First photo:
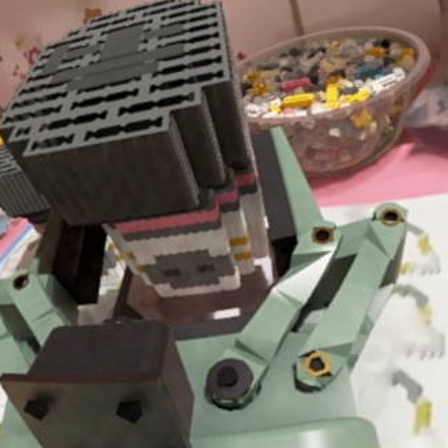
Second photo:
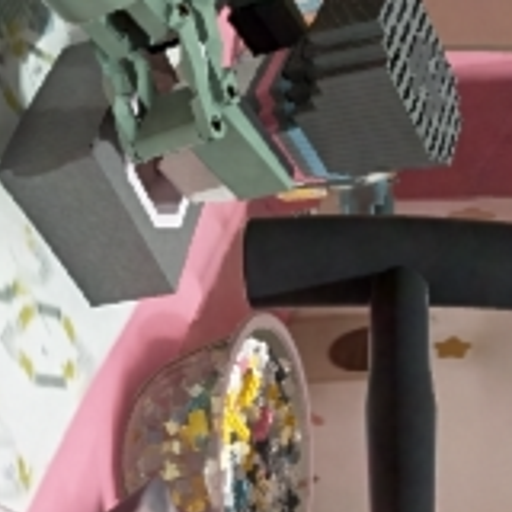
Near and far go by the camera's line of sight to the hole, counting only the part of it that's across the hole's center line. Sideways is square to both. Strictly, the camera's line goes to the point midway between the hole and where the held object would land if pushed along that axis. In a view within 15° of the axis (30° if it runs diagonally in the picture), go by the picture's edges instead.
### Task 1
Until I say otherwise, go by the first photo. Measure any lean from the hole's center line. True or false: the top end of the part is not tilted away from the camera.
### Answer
True
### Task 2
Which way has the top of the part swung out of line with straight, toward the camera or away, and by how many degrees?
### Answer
Toward the camera, 13.0°
